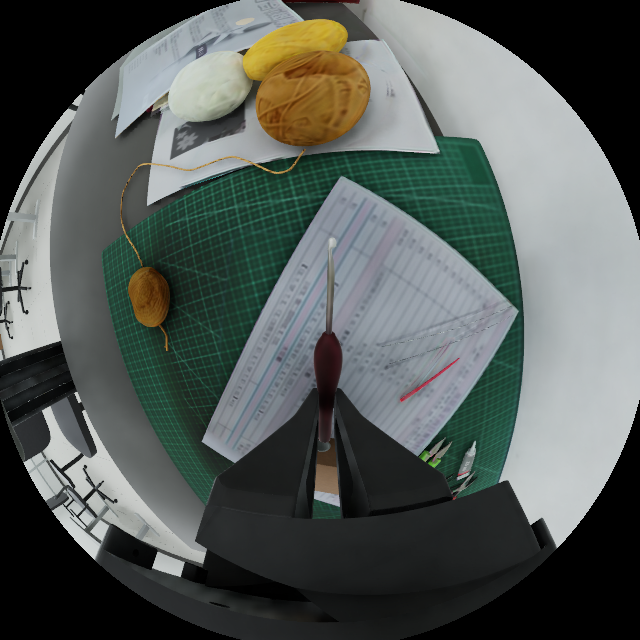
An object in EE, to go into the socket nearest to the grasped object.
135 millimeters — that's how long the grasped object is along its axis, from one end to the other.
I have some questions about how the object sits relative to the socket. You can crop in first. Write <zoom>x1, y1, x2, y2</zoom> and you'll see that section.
<zoom>280, 380, 380, 480</zoom>
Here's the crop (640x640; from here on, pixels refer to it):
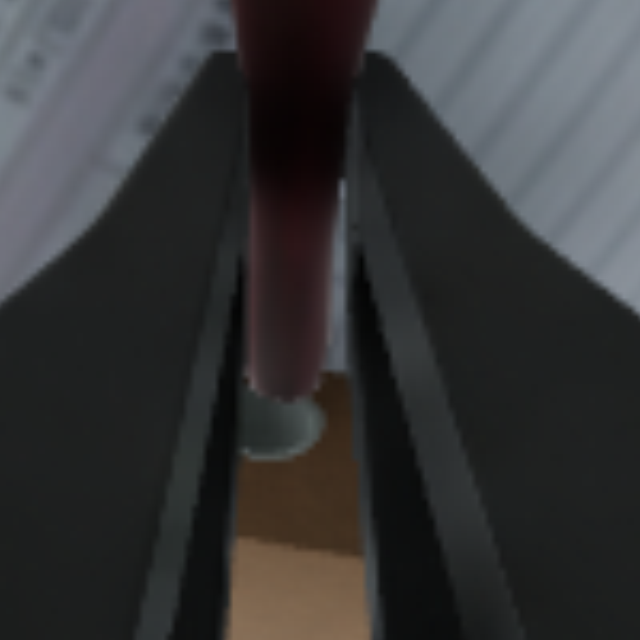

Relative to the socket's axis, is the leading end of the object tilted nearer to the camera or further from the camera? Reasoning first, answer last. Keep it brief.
If it were straight, the object would be seen about 34° from end-on
It's seen about 22° from end-on
Its back end leans 34 - 22 = 12° nearer to the camera, so its leading end points further from the camera
Final answer: further
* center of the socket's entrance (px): x=265, y=421
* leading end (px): x=283, y=385
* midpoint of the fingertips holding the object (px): x=296, y=108
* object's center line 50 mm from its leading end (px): x=295, y=159
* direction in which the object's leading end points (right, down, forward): [0.00, 0.79, 0.61]
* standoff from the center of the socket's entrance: 4.3 mm
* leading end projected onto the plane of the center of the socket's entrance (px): x=283, y=405
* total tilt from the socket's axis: 12°
